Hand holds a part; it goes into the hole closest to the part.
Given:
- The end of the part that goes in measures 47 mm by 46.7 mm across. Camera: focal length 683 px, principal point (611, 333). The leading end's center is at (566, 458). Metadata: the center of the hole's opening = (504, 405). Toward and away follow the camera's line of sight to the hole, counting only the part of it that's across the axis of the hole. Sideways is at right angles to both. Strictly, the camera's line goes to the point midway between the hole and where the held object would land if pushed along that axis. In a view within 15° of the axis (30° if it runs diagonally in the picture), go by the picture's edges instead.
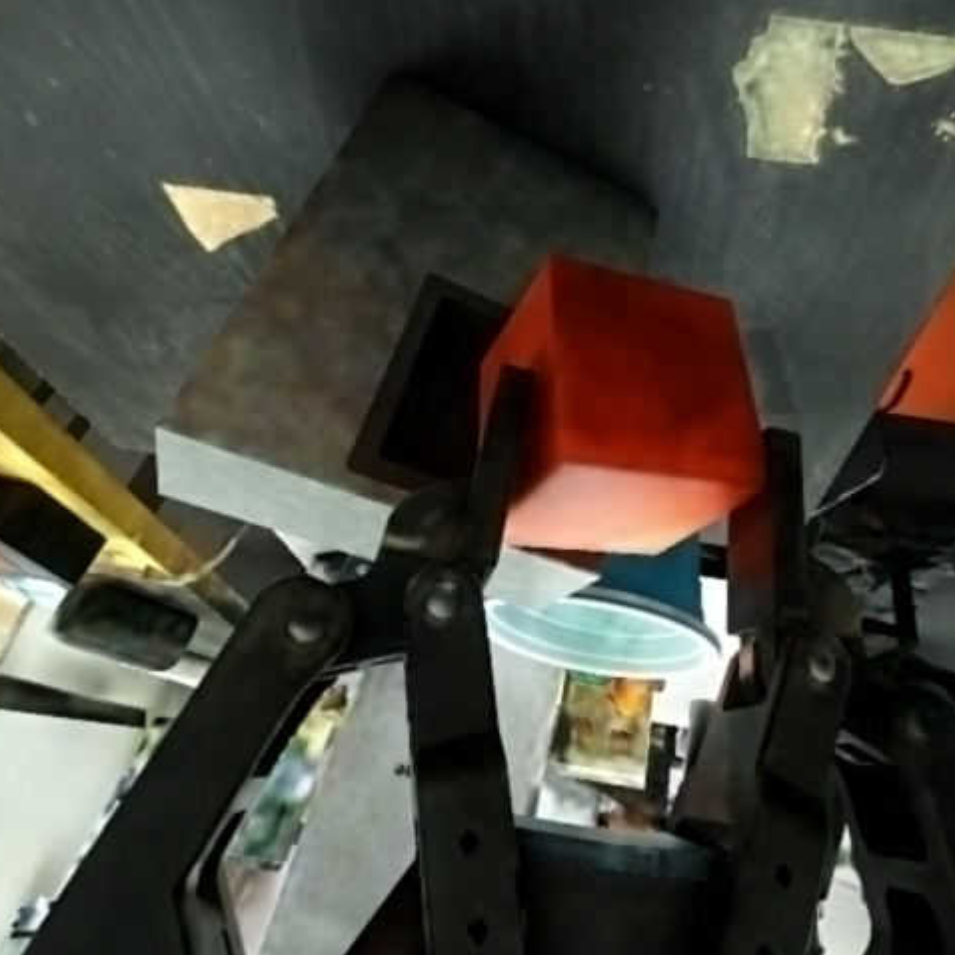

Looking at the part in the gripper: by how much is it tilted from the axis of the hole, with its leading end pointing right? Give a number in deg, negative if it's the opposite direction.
1

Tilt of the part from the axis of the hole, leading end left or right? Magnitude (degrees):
right, 1°

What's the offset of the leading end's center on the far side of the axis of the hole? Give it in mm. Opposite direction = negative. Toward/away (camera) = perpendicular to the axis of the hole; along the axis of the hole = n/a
-2.9

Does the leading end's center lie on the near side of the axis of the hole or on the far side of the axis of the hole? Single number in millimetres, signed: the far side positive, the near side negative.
-2.9

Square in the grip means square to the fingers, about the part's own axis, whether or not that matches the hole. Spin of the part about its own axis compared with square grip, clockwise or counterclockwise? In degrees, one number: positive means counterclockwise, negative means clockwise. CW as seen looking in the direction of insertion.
11

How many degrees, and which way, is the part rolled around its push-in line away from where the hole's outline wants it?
14° counterclockwise.
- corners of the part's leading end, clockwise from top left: (479, 363), (637, 391), (656, 556), (474, 545)
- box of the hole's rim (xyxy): [374, 294, 603, 526]
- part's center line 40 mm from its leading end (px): (644, 384)
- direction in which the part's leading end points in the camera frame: [-0.46, 0.52, 0.72]
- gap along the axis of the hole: 6.9 mm
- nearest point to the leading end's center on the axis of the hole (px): (513, 393)
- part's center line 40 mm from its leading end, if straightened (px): (646, 387)
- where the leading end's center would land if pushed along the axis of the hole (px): (555, 468)
